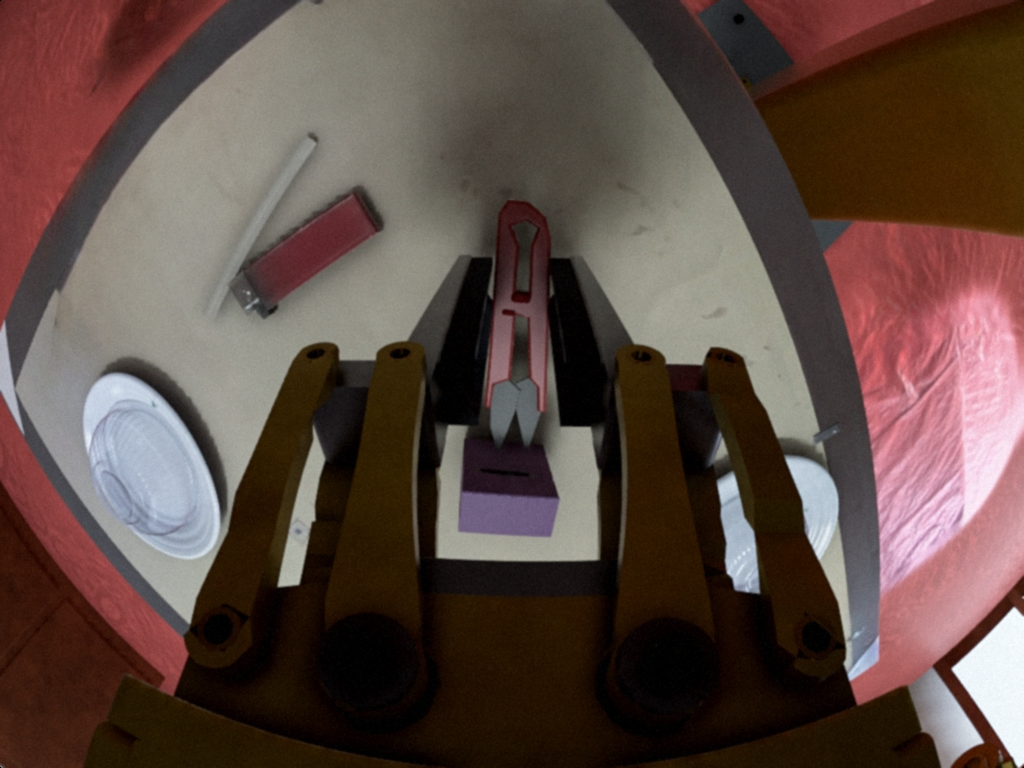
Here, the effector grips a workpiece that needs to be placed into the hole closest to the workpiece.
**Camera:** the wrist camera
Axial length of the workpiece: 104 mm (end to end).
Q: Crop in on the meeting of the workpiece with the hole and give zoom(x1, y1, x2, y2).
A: zoom(410, 290, 650, 530)
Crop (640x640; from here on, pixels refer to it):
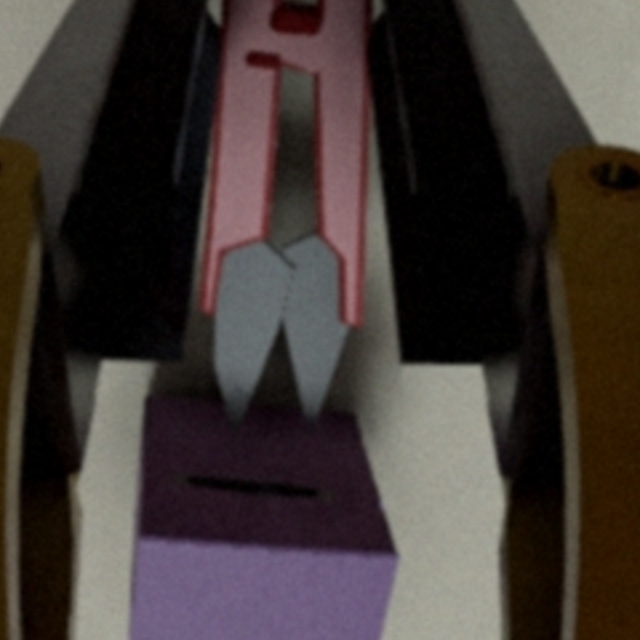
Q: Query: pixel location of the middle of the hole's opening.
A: (253, 487)
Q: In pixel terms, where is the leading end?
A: (272, 437)
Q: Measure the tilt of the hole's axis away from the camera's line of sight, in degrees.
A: 60
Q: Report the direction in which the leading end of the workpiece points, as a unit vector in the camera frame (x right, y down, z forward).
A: [-0.05, 0.89, 0.46]
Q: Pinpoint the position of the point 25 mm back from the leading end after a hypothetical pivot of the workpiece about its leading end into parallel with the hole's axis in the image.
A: (293, 294)
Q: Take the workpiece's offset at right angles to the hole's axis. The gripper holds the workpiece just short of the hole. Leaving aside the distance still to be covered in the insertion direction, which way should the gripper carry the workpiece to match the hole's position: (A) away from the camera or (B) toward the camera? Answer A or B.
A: B
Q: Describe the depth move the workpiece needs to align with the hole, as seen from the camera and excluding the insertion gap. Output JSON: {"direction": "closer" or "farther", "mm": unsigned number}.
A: {"direction": "closer", "mm": 9.2}
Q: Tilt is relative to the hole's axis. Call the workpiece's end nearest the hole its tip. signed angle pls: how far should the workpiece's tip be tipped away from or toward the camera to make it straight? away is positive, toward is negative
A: -9°
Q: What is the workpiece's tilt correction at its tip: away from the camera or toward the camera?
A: The tip needs 9° toward the camera.
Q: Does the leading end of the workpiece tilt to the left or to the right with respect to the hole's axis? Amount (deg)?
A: 4° right
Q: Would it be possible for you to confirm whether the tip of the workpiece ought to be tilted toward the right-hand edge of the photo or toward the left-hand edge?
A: It ought to be tilted toward the left-hand edge.
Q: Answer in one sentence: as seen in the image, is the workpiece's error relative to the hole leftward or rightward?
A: Its error is rightward.
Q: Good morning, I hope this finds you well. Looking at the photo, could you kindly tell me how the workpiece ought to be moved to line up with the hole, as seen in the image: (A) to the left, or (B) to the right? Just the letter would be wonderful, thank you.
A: A
